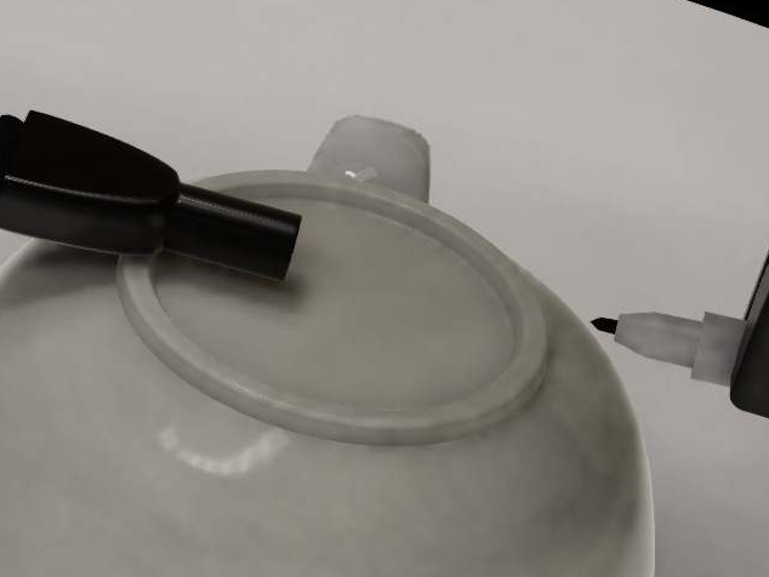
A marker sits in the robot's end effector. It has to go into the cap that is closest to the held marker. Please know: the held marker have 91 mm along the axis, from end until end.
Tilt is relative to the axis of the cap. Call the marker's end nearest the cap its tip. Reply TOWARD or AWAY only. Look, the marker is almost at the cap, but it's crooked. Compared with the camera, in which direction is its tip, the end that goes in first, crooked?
AWAY

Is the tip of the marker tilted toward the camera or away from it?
away

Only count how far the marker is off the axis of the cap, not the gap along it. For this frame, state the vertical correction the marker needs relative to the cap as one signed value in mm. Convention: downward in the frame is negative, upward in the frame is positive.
-1.1 mm

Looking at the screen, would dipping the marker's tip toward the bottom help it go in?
No

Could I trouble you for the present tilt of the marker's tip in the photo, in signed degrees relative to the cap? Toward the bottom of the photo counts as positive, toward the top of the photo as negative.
+3°
